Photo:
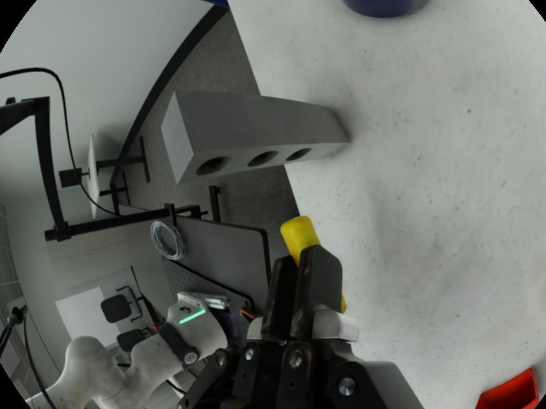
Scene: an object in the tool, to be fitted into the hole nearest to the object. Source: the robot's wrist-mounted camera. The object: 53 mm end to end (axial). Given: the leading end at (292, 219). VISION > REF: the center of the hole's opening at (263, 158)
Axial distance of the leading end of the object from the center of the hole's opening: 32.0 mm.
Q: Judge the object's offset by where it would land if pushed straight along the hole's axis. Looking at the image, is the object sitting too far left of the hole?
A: No
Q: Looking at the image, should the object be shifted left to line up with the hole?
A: Yes
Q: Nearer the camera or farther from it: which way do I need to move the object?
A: Farther from it.
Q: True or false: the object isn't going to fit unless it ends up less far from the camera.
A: False
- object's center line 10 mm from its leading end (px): (301, 239)
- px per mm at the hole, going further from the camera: 0.6
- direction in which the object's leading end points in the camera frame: [-0.41, -0.91, 0.00]
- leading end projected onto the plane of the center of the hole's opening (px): (264, 155)
